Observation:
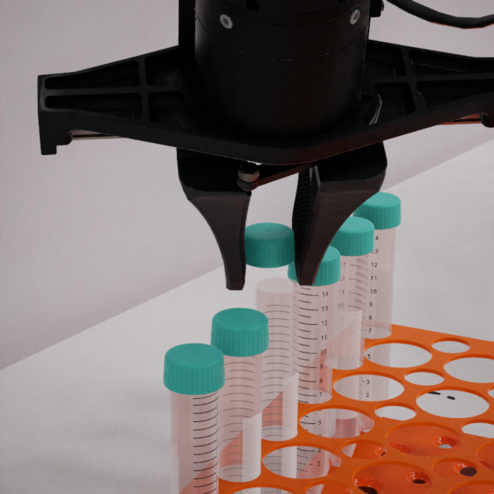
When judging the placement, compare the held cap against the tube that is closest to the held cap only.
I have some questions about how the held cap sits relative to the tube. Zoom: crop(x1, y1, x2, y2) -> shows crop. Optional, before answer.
crop(200, 190, 330, 320)
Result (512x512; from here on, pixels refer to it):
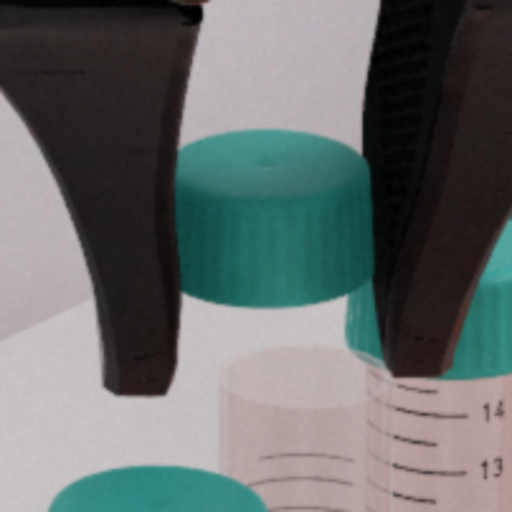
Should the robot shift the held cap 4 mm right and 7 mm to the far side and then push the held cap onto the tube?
Not yet. That move goes the wrong way. Tilt the held cap's top 2° to the far side, pivoting on its lower end. Shift the held cap 4 mm right and 7 mm to the near side. Then slide it straight on.
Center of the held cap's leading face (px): (266, 266)
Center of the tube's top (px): (306, 375)
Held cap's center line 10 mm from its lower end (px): (266, 170)
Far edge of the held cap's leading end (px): (267, 224)
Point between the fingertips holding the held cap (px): (267, 308)
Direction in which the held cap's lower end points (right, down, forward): [0.00, 0.92, 0.38]
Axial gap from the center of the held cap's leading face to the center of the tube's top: 8 mm
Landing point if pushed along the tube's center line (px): (265, 346)
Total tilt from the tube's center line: 2°
